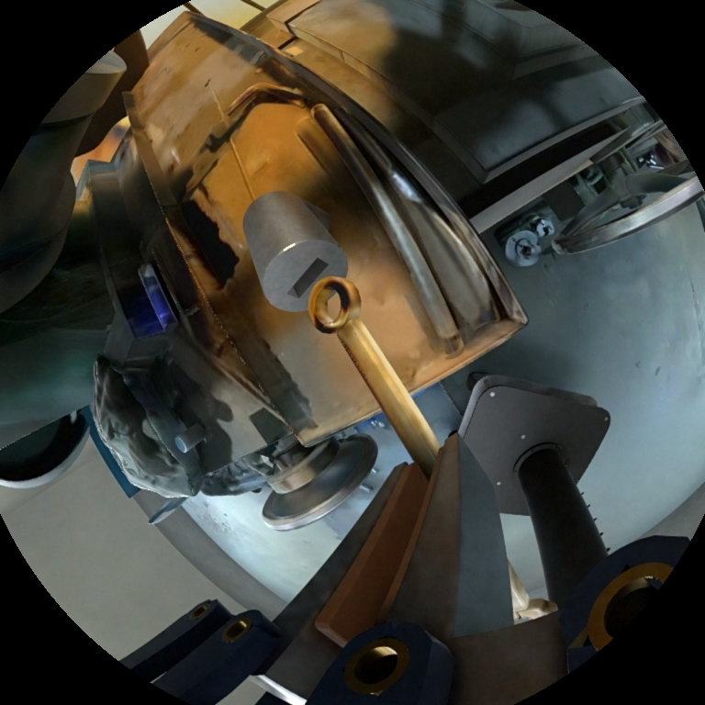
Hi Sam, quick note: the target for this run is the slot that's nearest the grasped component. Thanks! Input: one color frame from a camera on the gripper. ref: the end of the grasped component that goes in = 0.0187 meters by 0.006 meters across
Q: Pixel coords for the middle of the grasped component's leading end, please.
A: (320, 285)

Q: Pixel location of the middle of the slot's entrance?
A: (307, 279)

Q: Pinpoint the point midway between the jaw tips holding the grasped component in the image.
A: (442, 484)

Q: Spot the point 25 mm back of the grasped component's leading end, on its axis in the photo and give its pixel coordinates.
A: (357, 342)

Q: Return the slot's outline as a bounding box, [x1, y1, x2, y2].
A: [286, 257, 329, 298]

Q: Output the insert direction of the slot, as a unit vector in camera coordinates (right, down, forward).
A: [-0.43, -0.76, 0.48]

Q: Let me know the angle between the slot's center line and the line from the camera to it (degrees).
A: 42.8 degrees

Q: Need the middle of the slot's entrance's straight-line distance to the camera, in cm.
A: 10.7 cm

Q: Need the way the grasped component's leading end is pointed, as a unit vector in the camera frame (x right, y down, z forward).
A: [-0.50, -0.81, 0.31]

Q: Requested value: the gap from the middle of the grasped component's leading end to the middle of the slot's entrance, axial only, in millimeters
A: 12.7 mm

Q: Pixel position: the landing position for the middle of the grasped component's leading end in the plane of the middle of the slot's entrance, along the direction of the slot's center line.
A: (308, 265)

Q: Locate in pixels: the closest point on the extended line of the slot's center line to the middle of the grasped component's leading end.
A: (318, 299)

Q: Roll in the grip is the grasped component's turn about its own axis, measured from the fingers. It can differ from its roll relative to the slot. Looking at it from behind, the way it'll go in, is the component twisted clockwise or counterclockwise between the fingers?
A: counterclockwise

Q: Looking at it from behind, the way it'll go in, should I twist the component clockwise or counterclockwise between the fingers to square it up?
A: clockwise

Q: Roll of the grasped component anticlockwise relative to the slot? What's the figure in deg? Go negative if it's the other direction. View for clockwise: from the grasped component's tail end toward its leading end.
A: +11.8

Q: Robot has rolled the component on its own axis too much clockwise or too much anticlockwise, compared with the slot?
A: anticlockwise

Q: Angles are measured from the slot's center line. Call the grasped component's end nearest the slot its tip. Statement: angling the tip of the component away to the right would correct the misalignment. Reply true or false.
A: true

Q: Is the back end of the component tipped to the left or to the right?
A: right

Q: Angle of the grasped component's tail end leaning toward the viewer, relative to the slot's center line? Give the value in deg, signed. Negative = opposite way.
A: -10.8

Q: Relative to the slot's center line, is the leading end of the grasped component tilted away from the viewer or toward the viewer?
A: Toward

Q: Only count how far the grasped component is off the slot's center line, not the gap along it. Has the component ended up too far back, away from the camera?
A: No
